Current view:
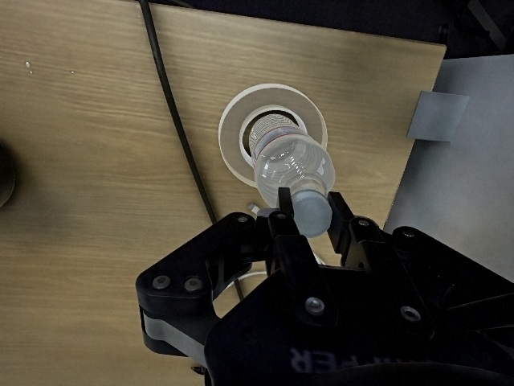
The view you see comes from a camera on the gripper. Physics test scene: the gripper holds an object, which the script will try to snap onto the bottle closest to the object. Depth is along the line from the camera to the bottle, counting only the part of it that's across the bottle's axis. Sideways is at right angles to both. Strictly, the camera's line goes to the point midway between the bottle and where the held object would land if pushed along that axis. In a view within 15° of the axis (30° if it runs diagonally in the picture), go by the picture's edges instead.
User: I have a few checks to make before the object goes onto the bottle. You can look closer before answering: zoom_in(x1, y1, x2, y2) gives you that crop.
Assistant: zoom_in(270, 150, 370, 250)
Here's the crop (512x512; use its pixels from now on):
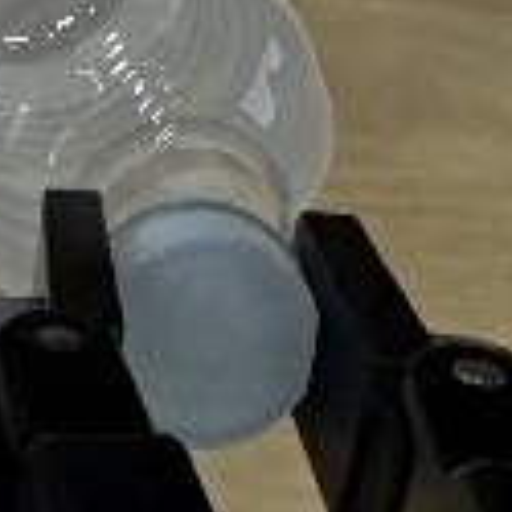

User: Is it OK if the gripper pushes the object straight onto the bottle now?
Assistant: No. Swing the object's back end 10° to the far side, pivoting on its leading end. Move the object 0.0039 m right and 0.0024 m to the near side. Then slide it straight on.

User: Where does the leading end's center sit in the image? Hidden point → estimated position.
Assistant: (189, 312)

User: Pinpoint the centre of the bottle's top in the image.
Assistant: (198, 263)

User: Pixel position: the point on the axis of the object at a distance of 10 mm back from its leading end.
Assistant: (202, 340)

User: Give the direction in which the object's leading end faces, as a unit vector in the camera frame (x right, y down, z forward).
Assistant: [0.03, -0.26, 0.97]

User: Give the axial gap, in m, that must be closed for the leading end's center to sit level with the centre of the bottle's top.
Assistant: 0.0055 m

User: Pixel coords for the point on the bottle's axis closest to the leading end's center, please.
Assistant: (209, 282)

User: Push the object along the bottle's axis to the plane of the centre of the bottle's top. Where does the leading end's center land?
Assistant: (178, 292)
